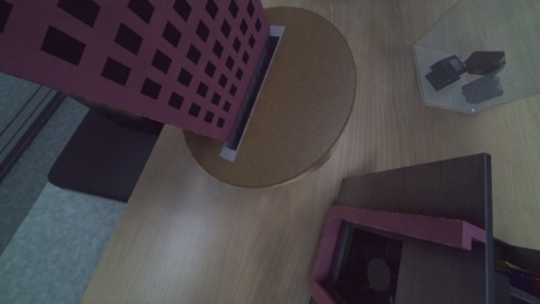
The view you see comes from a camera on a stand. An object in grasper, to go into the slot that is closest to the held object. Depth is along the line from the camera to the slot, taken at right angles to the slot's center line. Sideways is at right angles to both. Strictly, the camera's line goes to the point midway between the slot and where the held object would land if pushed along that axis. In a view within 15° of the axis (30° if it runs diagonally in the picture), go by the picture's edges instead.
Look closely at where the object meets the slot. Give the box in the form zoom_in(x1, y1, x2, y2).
zoom_in(120, 0, 340, 220)
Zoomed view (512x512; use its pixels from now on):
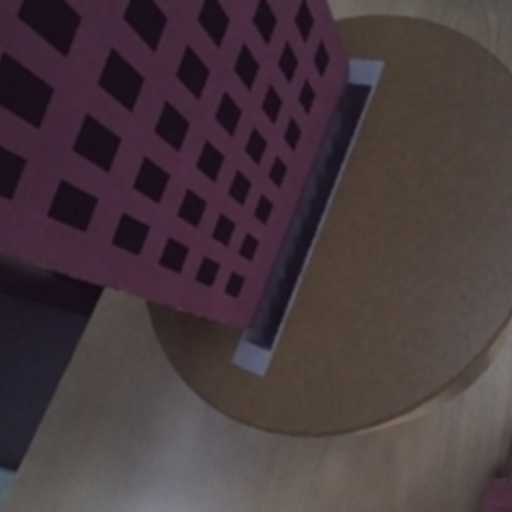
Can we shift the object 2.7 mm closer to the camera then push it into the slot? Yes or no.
Yes. It's already straight, so go ahead.
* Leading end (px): [294, 200]
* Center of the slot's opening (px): [307, 214]
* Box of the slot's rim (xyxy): [243, 82, 373, 351]
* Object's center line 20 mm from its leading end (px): [236, 135]
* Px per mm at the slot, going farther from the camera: 4.1
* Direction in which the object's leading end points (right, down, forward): [0.31, 0.12, 0.94]
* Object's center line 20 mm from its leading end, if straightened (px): [234, 135]
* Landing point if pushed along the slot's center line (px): [300, 206]
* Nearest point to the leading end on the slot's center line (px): [301, 209]
